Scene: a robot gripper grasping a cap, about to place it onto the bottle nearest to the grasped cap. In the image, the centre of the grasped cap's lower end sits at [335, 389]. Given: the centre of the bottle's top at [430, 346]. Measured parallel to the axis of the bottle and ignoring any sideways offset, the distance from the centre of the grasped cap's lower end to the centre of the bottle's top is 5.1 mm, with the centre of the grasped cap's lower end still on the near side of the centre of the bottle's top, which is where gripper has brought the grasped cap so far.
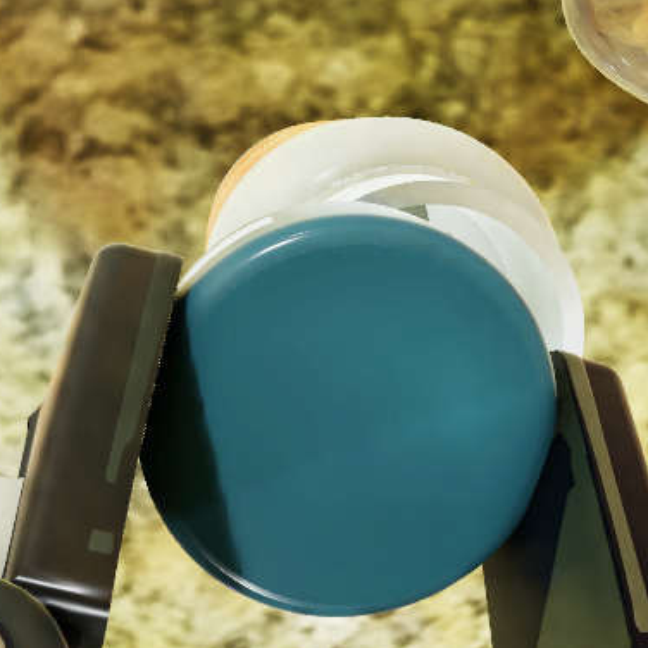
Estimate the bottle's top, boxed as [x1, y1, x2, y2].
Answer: [264, 180, 584, 499]

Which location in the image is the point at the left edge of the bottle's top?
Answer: [262, 353]

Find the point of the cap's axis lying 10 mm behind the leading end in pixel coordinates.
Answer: [349, 422]

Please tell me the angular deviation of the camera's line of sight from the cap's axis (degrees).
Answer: 19

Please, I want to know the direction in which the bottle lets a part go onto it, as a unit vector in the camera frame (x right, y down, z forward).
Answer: [-0.16, -0.32, 0.93]

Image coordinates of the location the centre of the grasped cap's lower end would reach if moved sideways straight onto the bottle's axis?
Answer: [442, 358]

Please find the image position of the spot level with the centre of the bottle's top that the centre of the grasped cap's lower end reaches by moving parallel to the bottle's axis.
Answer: [329, 376]

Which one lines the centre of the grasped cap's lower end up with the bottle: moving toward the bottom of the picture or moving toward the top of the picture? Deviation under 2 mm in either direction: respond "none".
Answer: Up

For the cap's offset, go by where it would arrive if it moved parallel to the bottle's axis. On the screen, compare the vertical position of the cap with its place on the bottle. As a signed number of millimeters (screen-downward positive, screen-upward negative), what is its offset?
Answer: +2.9 mm
